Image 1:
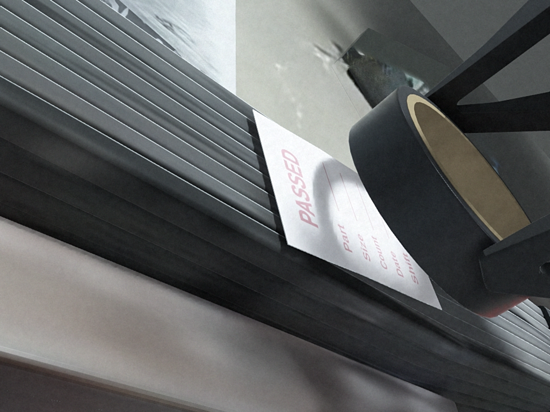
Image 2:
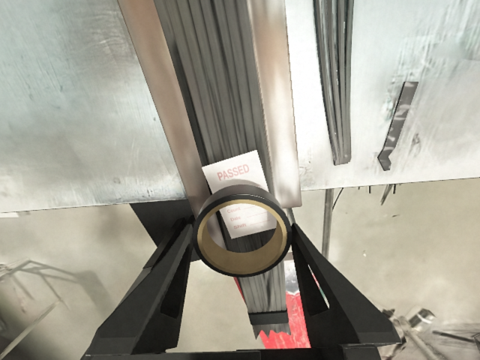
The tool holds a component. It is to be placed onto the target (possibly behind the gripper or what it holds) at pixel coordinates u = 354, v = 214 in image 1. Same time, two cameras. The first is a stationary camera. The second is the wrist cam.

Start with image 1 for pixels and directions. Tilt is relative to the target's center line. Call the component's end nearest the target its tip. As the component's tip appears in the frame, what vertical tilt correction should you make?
Tip tilted up
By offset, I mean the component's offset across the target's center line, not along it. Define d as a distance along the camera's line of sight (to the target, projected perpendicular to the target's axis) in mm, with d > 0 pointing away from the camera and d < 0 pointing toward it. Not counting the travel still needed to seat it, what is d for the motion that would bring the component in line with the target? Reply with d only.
-10.6
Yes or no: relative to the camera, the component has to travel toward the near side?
Yes
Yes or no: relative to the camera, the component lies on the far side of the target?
Yes
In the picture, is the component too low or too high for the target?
It's too low in the picture.
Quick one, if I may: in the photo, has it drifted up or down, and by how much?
Down, 14.2 mm
